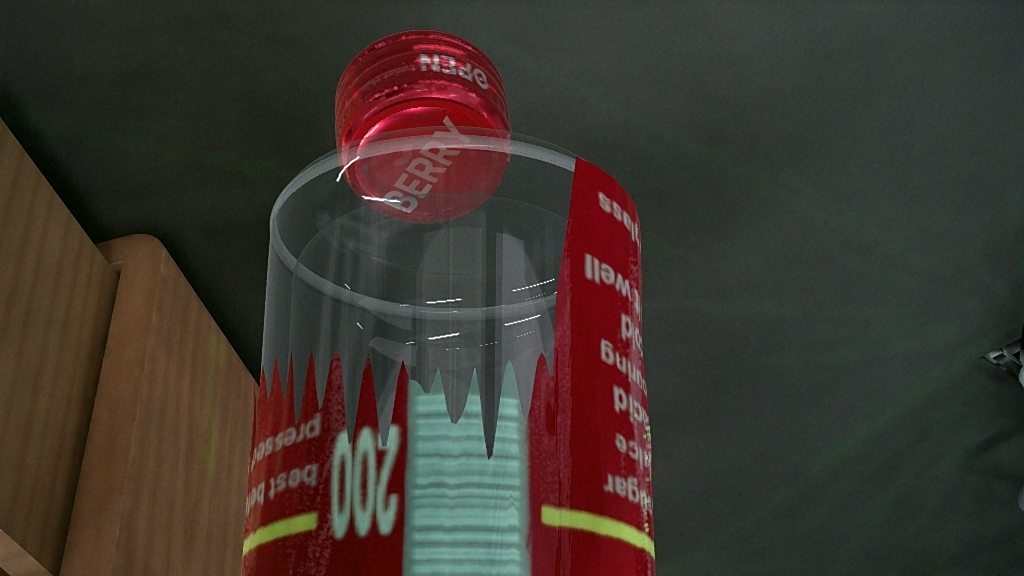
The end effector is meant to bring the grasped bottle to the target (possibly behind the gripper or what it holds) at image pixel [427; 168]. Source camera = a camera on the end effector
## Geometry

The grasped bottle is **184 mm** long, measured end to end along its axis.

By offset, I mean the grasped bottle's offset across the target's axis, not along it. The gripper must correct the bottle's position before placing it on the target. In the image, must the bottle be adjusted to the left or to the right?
To the left
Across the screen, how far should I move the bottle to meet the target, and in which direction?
4 mm to the left
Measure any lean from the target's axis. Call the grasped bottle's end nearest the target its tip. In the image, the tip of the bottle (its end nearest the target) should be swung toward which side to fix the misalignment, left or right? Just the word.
left
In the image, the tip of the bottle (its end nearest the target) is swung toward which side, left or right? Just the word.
right
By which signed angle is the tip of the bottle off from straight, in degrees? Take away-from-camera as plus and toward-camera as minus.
-18°
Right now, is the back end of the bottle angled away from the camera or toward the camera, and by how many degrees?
Away from the camera, 18 degrees
